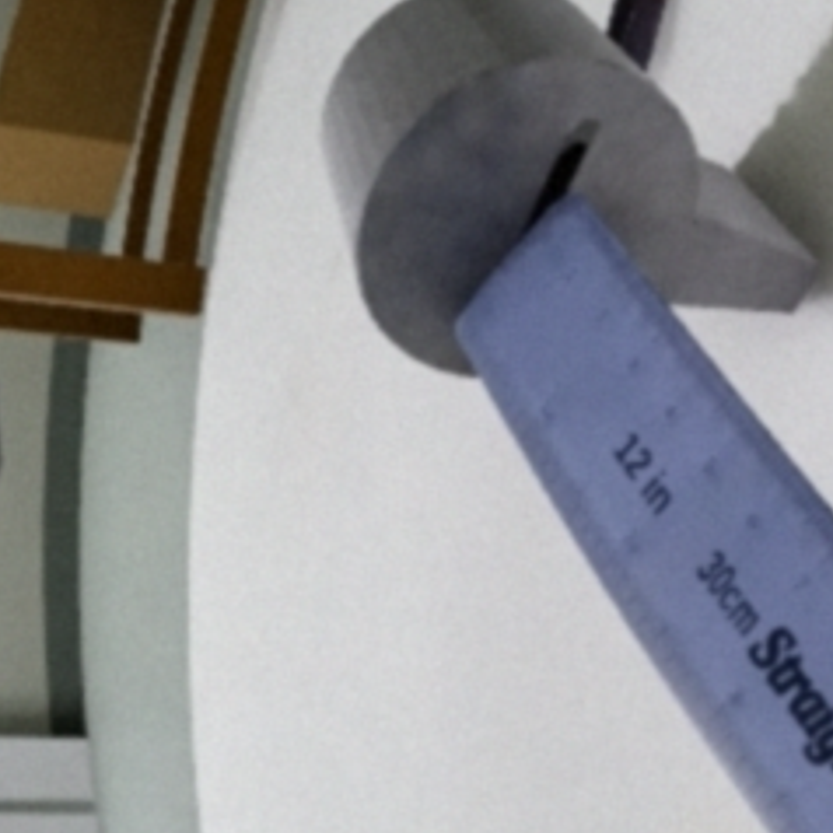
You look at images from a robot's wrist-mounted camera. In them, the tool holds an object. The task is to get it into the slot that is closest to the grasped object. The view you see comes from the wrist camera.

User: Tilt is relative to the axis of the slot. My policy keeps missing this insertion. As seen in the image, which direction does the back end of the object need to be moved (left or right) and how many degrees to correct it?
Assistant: Left, 2 degrees
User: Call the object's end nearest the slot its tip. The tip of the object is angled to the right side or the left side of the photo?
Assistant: It is angled to the left side.
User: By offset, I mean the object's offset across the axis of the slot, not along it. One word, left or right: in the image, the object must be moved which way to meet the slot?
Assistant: right
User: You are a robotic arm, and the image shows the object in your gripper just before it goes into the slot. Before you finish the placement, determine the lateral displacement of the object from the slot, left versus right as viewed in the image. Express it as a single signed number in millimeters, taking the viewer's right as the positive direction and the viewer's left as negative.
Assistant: -5.6 mm
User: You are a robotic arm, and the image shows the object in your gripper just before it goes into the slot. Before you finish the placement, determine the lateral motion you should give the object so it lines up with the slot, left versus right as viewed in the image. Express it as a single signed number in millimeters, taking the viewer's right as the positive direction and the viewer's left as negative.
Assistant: +5.6 mm
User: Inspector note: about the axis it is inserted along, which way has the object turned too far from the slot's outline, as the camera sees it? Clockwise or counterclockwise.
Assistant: clockwise
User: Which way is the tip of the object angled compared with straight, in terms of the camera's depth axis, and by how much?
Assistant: Toward the camera, 6°
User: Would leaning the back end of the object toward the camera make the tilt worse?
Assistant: No
